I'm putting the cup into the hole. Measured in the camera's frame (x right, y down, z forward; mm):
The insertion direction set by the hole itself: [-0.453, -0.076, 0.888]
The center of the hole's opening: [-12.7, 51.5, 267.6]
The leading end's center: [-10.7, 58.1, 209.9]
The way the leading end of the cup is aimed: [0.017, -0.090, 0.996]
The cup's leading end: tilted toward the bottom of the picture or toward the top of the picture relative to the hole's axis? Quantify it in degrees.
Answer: 0 degrees
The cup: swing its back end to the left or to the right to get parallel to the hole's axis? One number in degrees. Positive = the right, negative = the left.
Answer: +28
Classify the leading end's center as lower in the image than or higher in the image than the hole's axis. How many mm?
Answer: lower, 1.7 mm
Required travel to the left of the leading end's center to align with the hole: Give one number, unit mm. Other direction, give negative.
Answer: -24.5
